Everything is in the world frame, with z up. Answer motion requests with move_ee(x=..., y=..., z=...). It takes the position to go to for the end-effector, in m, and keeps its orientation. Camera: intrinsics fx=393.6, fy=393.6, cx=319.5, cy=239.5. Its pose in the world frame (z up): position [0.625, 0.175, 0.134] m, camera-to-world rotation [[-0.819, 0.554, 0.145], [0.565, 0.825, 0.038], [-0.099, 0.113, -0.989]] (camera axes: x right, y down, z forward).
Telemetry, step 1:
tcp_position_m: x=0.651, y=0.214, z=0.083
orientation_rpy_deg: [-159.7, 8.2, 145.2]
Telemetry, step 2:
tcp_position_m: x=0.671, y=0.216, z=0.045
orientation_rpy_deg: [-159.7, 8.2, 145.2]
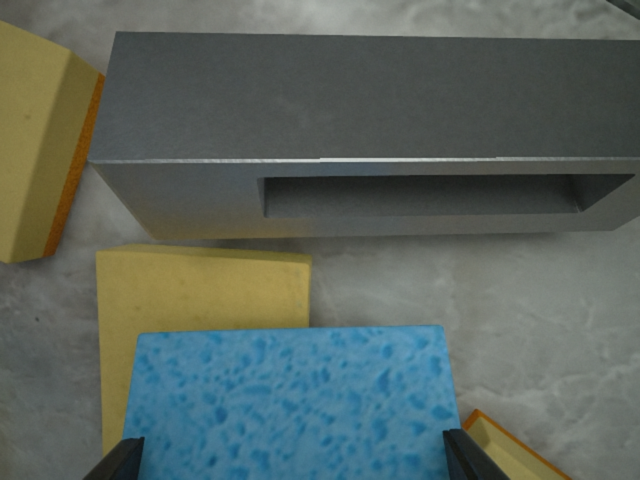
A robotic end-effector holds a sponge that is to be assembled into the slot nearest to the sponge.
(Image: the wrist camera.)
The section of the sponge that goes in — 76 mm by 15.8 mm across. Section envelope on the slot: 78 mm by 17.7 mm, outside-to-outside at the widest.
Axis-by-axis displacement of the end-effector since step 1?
x=0.020, y=0.002, z=-0.038
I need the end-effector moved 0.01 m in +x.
move_ee(x=0.681, y=0.216, z=0.045)
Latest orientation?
[-159.7, 8.2, 145.2]
